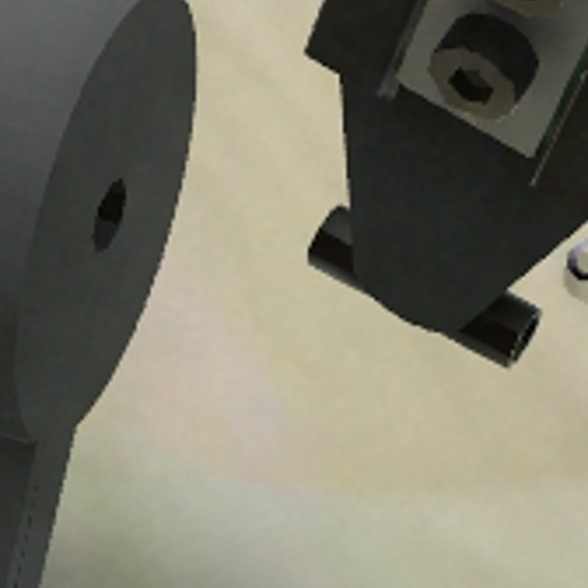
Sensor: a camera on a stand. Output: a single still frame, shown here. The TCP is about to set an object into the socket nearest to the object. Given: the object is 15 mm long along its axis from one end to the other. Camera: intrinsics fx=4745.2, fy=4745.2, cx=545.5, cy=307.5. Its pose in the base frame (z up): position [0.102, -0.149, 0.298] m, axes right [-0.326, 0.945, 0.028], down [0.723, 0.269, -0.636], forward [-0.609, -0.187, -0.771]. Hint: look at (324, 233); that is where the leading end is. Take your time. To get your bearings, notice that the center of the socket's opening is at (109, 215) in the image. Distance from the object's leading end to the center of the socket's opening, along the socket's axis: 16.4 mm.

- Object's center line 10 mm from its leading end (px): (459, 304)
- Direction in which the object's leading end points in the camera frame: [-0.88, -0.46, 0.15]
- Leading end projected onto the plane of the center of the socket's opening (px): (89, 167)
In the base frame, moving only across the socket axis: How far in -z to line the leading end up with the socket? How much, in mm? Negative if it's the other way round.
7.8
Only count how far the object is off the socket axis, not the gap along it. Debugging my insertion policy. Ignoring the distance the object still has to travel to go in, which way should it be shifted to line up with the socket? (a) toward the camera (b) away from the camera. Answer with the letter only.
b
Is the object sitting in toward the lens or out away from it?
in
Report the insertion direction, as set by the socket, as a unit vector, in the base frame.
[0.00, -1.00, 0.00]
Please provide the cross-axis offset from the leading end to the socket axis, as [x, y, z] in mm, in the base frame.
[-2.6, 0.0, -7.8]
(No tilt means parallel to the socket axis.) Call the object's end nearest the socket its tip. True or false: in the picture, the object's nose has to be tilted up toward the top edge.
False
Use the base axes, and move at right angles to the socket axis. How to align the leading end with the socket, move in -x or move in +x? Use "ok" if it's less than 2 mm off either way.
-x
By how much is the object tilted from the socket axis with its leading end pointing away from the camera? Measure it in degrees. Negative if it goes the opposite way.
-2
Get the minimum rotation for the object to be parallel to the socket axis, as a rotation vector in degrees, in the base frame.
[9, 0, 8]
